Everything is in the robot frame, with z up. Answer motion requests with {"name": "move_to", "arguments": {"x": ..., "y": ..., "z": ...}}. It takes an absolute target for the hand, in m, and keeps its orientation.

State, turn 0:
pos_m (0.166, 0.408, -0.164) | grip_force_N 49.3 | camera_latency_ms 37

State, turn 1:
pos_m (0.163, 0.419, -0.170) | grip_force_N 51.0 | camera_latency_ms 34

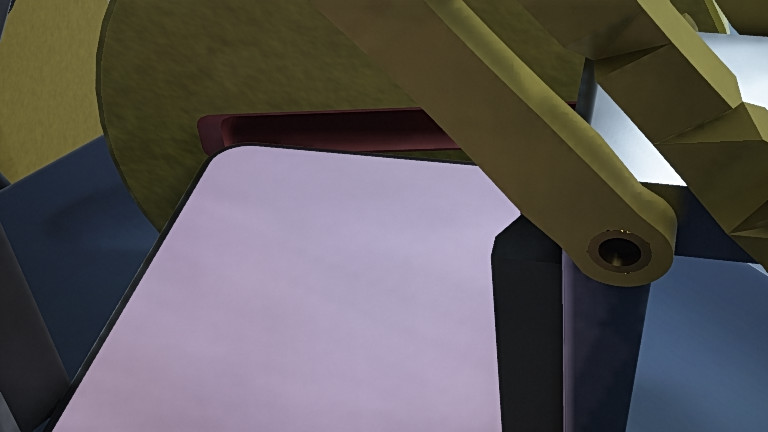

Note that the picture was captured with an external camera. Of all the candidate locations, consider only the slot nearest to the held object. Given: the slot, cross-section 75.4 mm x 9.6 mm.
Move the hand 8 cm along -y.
{"name": "move_to", "arguments": {"x": 0.163, "y": 0.339, "z": -0.170}}
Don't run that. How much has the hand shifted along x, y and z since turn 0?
(-0.003, 0.011, -0.006)
